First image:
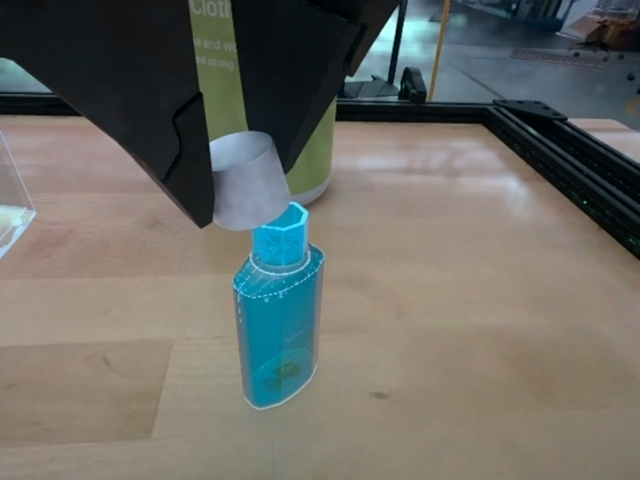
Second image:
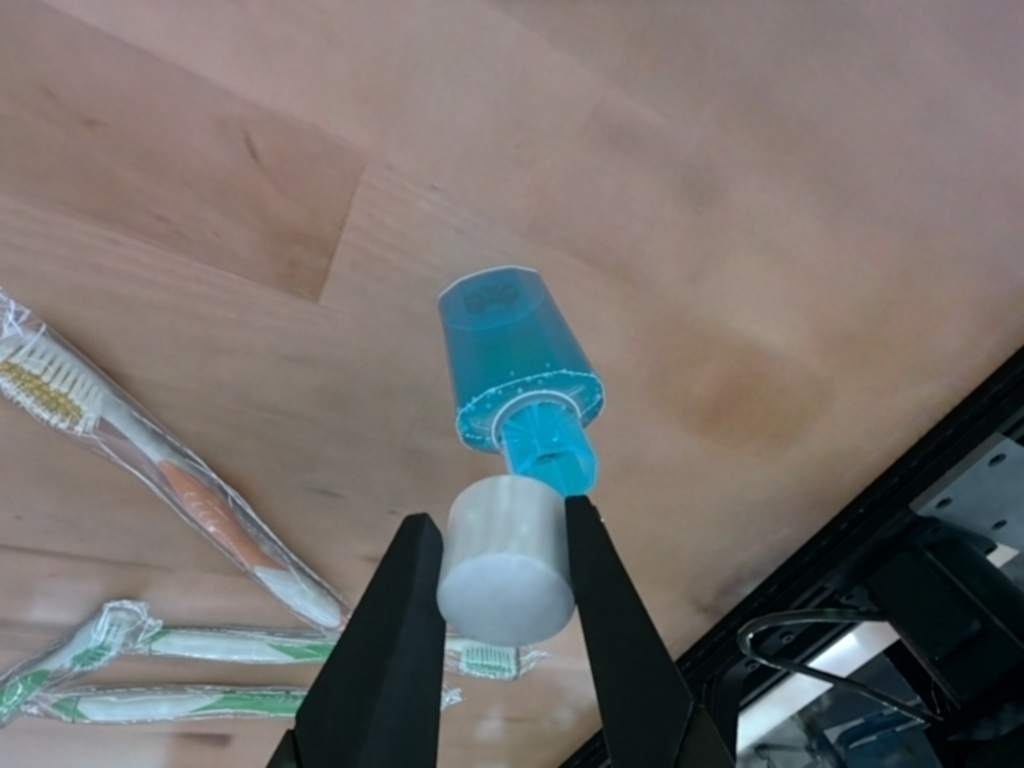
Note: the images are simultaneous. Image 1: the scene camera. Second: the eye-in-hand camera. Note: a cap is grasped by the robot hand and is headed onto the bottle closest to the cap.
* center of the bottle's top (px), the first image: (279, 214)
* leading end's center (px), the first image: (252, 206)
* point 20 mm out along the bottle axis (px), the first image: (279, 155)
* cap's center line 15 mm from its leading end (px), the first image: (235, 160)
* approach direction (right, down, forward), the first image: [-0.05, 0.81, 0.59]
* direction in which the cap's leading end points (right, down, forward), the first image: [0.19, 0.77, 0.62]
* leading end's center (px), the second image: (510, 522)
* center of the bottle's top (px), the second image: (555, 478)
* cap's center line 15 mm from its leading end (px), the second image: (506, 588)
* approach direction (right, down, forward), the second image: [-0.18, -0.56, 0.81]
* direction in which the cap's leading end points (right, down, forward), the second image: [0.04, -0.49, 0.87]
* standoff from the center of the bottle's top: 7.3 mm
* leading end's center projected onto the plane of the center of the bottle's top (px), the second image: (504, 494)
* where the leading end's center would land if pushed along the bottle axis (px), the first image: (253, 227)

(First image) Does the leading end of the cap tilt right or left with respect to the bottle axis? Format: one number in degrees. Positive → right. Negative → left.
14

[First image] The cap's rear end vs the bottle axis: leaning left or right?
left

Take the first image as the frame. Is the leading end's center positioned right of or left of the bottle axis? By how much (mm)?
left, 8.2 mm

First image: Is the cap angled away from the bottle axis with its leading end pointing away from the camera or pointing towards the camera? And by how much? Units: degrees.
away, 1 deg

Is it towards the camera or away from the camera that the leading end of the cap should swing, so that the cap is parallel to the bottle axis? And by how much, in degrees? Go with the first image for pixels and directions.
towards, 1 deg

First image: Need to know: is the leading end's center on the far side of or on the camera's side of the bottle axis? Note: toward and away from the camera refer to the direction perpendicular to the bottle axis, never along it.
camera's side

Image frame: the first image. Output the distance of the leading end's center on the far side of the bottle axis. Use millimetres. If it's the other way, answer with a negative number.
-6.7
